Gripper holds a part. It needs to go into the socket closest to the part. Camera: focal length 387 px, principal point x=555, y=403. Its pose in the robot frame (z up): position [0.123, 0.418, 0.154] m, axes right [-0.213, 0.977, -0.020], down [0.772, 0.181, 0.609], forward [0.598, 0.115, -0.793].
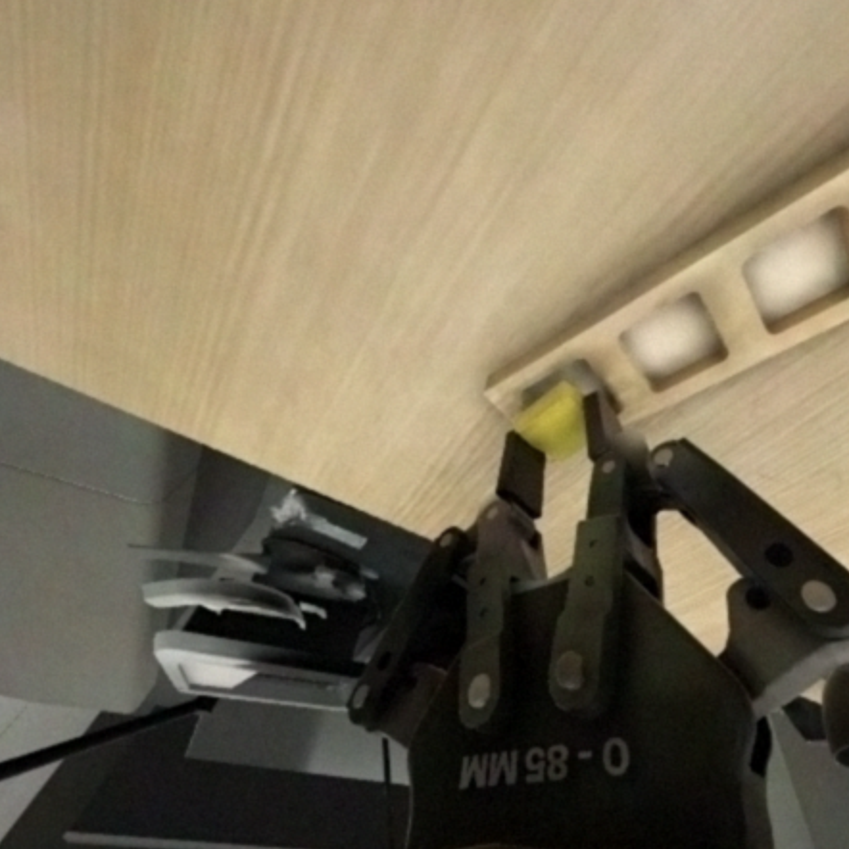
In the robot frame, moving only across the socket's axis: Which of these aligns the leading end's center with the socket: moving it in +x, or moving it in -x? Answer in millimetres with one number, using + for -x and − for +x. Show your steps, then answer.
Move right ≈ 4.3 mm, along [-0.24, 0.97, 0.00]
Move away from the camera ≈ -2.2 mm, along [0.97, 0.24, 0.00]
x: 4.3 × -0.24 + -2.2 × 0.97 = -3.2 mm
=> 3.2
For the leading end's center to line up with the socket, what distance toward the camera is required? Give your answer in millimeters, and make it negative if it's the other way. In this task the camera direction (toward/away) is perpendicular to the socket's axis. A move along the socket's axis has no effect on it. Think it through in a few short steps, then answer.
Leading end at x=561, y=414, socket at x=571, y=403
Gap along the axis ≈ 5.6 mm
Pushed straight in, it lands at x=561, y=407
Its miss has a component of 3.8 px away from the camera
Scale that way ≈ 1.72 px/mm
Offset = 3.8 / 1.72 = 2.2 mm
=> 2.2
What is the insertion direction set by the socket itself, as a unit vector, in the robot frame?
[0.00, 0.00, -1.00]
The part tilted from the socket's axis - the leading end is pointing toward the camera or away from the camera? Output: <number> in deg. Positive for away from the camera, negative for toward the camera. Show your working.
If it were straight, the part would be seen about 39° from end-on
It's seen about 47° from end-on
Its rear end leans 47 - 39 = 8° away from the camera, so its leading end points toward the camera
=> -8
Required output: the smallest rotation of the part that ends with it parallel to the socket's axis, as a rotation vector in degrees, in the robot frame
[6, -6, 0]
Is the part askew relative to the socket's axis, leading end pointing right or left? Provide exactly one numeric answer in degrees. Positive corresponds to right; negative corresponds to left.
-4
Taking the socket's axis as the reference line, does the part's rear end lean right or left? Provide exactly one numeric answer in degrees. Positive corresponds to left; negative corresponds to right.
-4
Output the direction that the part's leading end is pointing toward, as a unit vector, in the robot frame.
[-0.11, -0.10, -0.99]
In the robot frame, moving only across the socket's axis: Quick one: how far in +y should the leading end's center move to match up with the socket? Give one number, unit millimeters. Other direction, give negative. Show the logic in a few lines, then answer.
Move right ≈ 4.3 mm, along [-0.24, 0.97, 0.00]
Move away from the camera ≈ -2.2 mm, along [0.97, 0.24, 0.00]
y: 4.3 × 0.97 + -2.2 × 0.24 = 3.6 mm
=> 3.6
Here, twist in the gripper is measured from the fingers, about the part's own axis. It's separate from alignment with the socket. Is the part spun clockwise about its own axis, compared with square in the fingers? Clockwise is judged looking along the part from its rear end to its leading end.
no
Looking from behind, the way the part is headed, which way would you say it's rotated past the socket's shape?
Counterclockwise.
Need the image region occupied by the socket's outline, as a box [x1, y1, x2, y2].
[515, 355, 624, 442]
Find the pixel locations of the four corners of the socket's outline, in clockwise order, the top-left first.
x=515, y=394, x=582, y=355, x=624, y=411, x=561, y=442
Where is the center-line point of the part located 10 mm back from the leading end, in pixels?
x=563, y=431
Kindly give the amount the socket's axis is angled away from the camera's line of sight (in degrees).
37
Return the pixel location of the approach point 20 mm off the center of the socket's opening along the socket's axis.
x=571, y=432
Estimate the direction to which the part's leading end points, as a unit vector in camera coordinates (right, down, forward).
[-0.05, -0.71, 0.71]
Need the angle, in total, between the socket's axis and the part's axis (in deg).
9
